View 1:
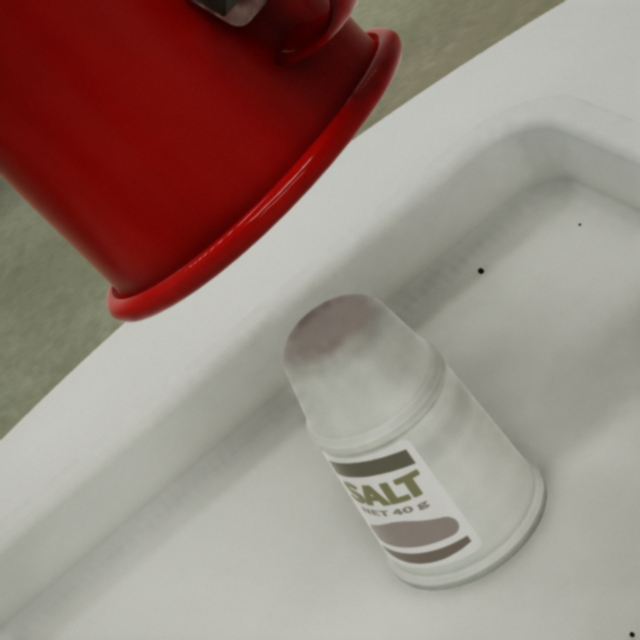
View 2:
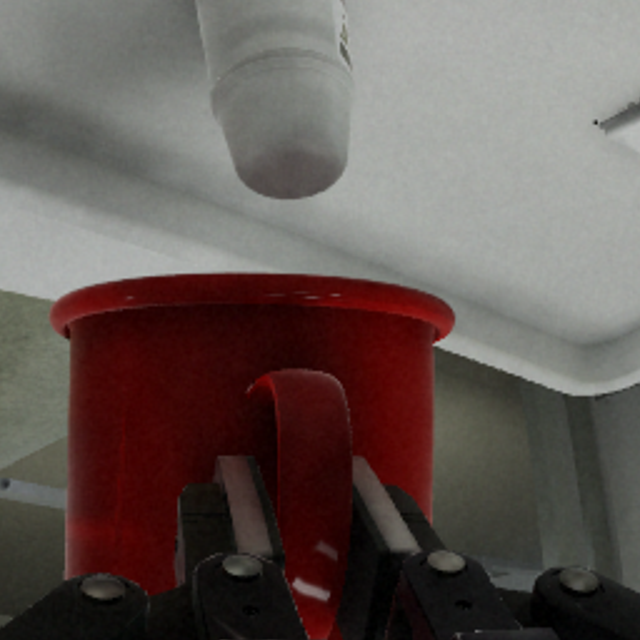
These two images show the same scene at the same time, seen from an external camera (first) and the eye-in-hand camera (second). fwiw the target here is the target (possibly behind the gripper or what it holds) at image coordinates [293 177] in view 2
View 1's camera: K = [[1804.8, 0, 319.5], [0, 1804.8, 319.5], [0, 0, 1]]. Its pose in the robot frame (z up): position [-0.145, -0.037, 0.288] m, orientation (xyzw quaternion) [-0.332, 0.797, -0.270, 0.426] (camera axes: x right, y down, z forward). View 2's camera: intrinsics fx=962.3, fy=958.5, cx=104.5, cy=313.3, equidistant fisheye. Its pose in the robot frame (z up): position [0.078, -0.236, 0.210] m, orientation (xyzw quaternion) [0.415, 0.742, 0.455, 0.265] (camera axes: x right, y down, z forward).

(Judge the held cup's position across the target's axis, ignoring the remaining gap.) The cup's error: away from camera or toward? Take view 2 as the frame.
Away from the camera.
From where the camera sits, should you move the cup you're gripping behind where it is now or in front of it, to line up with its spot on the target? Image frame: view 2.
In front
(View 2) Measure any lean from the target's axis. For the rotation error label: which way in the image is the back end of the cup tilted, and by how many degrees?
Left, 4°
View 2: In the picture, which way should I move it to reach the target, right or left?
right
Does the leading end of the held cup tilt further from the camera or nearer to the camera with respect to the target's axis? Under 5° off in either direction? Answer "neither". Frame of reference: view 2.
nearer
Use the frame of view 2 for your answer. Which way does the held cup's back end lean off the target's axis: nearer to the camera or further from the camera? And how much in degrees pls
16° further
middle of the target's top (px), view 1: (325, 324)
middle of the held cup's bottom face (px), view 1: (261, 181)
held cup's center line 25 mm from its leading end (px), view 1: (185, 105)
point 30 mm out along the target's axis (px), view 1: (259, 231)
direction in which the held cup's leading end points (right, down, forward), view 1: [0.68, 0.68, 0.27]
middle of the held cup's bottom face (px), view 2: (251, 311)
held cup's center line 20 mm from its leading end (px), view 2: (250, 398)
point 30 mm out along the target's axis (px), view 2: (303, 285)
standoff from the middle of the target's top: 35 mm
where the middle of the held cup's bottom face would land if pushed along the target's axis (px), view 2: (243, 183)
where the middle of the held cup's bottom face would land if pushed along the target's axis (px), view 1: (336, 291)
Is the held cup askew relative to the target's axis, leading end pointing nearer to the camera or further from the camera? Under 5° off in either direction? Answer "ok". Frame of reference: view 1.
nearer
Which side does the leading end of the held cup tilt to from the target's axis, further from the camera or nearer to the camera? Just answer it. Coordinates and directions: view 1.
nearer
